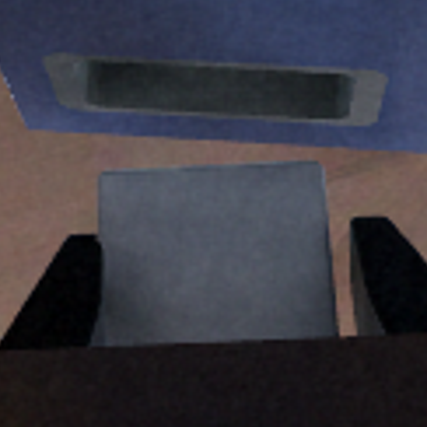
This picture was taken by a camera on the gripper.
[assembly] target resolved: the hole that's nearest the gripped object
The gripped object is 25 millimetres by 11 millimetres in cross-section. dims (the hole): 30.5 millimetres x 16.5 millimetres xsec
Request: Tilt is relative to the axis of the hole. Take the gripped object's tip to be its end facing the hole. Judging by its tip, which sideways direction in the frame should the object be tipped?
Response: Right
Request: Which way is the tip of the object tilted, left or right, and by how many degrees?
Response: Left, 7 degrees
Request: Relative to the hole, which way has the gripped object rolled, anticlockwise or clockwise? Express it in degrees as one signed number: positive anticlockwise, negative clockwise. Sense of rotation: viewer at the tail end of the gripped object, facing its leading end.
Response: 0
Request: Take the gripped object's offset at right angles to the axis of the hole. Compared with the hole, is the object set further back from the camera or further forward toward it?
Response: Further back
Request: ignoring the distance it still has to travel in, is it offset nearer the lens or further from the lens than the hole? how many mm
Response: further from the lens, 5.1 mm
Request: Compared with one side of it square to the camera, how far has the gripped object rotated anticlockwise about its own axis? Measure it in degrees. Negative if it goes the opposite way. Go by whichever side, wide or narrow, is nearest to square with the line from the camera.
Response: +1
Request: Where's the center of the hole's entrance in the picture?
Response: (214,91)
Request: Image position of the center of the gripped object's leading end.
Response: (209,174)
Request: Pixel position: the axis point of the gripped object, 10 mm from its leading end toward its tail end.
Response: (215,264)
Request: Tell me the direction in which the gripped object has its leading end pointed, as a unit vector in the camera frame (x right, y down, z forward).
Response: [-0.03, -0.91, 0.41]
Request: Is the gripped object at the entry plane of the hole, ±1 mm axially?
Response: No
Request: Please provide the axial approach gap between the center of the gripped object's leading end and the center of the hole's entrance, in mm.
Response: 8.1
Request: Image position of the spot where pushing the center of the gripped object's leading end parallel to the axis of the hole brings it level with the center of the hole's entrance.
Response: (213,105)
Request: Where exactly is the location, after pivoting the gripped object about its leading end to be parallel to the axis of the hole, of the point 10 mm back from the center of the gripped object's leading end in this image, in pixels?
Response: (204,263)
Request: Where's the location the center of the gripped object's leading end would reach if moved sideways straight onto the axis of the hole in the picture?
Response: (210,162)
